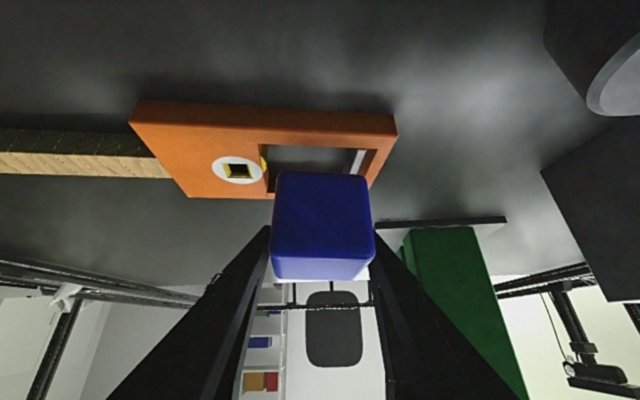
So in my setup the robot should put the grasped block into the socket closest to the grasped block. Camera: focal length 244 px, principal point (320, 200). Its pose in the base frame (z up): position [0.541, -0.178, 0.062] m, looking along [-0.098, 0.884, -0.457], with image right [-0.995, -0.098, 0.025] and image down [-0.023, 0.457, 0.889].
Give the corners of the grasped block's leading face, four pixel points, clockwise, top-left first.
(279, 166), (366, 172), (349, 211), (282, 208)
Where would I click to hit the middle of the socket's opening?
(314, 173)
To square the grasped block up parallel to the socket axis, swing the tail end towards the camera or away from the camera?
away
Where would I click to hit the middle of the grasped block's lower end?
(319, 192)
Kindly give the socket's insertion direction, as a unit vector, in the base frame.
[0.00, 0.00, -1.00]
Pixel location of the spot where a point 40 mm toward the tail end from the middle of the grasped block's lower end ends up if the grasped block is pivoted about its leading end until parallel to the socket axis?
(321, 271)
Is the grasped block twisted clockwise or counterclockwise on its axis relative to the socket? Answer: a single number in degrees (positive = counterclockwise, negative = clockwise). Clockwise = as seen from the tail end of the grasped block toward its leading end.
0
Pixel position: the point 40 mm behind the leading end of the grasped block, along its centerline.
(319, 270)
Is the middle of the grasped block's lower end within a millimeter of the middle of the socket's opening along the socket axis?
no
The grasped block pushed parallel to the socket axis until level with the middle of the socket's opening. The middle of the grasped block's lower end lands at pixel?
(318, 173)
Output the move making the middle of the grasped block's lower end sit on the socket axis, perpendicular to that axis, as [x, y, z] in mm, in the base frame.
[2.3, 0.3, 0.0]
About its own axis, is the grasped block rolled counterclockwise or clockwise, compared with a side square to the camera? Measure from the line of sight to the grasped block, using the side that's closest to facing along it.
clockwise
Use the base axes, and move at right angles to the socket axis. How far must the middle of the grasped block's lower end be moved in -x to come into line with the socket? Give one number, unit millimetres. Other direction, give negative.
-2
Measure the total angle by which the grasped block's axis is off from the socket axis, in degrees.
4°
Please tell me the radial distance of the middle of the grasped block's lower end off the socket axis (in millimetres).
2 mm
